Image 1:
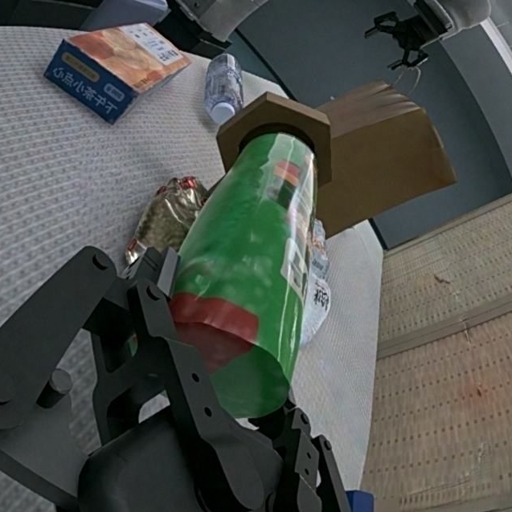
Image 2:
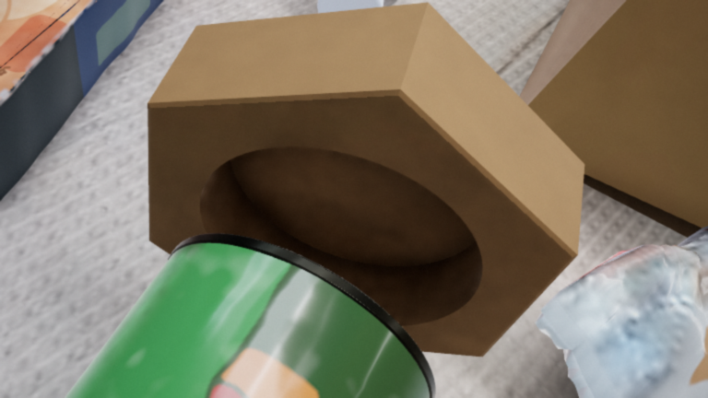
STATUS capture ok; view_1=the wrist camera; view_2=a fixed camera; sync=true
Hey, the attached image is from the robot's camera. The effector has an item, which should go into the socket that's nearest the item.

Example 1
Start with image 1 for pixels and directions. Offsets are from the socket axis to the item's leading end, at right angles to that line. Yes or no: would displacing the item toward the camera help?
No
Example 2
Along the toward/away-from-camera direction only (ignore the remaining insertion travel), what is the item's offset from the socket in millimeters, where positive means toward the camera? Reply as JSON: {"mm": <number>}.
{"mm": 3}
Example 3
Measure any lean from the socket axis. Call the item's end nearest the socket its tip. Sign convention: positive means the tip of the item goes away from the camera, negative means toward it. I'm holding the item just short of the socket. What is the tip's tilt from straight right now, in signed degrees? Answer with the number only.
8
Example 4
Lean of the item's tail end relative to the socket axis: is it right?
no
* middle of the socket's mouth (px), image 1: (276, 158)
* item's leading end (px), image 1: (277, 169)
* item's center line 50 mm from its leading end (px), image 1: (268, 194)
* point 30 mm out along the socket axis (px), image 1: (277, 174)
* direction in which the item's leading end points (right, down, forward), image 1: [0.24, -0.71, 0.66]
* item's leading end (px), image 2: (297, 335)
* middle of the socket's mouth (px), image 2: (337, 248)
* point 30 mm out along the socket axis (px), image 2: (302, 352)
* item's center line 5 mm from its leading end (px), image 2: (287, 352)
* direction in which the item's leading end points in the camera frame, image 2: [0.43, -0.69, 0.58]
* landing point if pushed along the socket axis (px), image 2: (329, 241)
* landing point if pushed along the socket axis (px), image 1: (277, 155)
